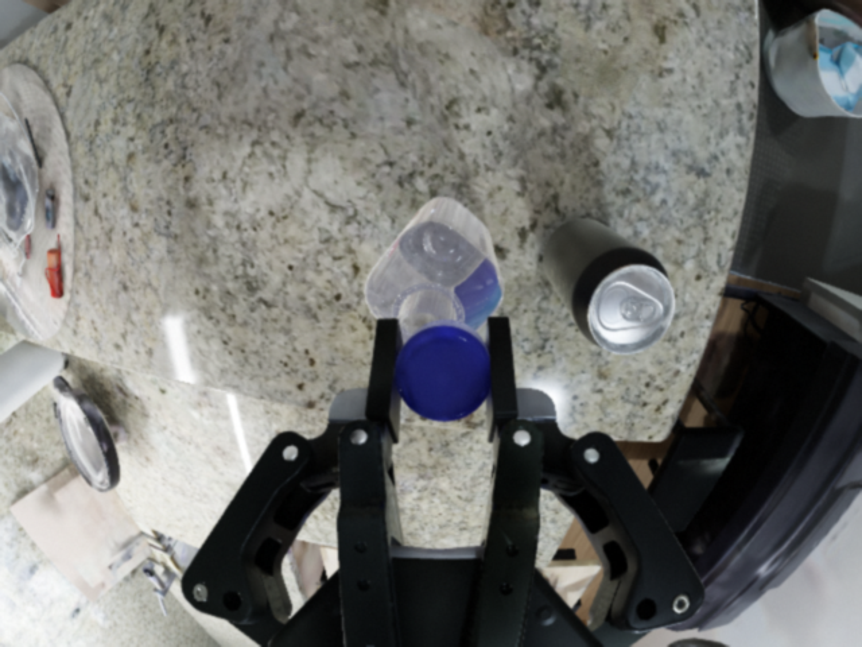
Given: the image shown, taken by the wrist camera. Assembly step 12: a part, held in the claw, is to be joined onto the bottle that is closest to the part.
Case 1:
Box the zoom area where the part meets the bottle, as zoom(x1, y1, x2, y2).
zoom(340, 290, 520, 470)
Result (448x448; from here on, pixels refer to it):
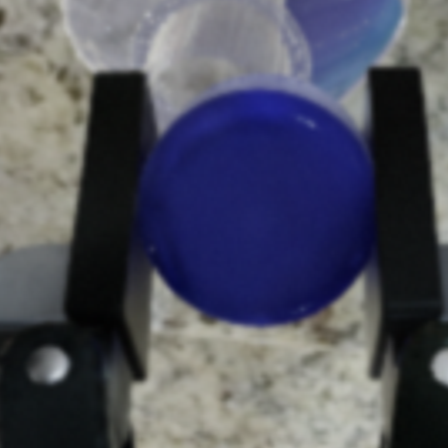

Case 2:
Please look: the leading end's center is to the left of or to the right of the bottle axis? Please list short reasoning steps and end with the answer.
Leading end at (263, 181), bottle at (207, 119)
Gap along the axis ≈ 18.4 mm
Pushed straight on, it lands at (269, 123)
Its miss has a component of 62.1 px right
Scale that way ≈ 6.23 px/mm
Offset = 62.1 / 6.23 = 10.0 mm
Final answer: Right

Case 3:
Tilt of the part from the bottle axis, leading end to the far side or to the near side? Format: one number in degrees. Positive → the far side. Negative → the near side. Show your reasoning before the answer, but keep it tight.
If it were straight, the part would be seen about 31° from end-on
It's seen about 11° from end-on
Its back end leans 31 - 11 = 20° to the near side, so its leading end points to the far side
Final answer: 20

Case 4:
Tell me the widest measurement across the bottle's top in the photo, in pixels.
157

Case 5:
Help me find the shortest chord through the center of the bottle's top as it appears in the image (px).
139

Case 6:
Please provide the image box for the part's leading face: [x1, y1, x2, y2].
[156, 73, 372, 285]

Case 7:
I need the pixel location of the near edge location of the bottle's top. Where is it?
(217, 46)

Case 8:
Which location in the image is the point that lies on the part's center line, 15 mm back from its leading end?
(259, 203)

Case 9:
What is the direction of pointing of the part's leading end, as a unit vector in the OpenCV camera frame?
[0.07, -0.09, 0.99]

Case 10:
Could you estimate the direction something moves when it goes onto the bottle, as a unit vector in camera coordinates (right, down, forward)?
[0.08, -0.42, 0.90]

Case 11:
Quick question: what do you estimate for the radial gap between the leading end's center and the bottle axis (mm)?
10.0
